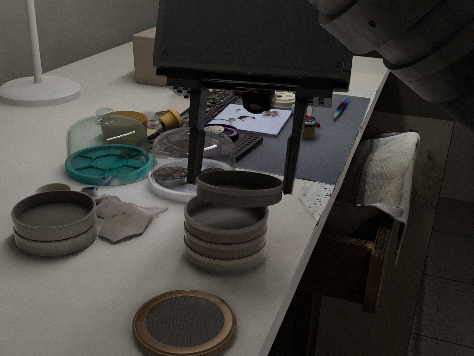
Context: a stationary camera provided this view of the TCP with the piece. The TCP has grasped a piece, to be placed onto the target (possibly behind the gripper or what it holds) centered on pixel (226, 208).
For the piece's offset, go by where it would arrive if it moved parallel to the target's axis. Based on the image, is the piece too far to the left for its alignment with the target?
No

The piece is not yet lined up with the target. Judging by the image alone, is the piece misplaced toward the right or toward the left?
Toward the right

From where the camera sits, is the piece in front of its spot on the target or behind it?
in front

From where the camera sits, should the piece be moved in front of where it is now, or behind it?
behind

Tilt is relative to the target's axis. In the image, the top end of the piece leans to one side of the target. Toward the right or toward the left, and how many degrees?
Toward the right, 2°

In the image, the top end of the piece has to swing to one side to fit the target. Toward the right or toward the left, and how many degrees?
Toward the left, 2°

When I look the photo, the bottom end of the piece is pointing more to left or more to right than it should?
left

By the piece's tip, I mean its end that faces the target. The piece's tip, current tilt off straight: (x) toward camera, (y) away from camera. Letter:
x

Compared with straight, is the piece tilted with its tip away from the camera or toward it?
It's tilted with its tip toward the camera.

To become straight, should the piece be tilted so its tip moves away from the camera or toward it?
It should be tilted so its tip moves away from the camera.
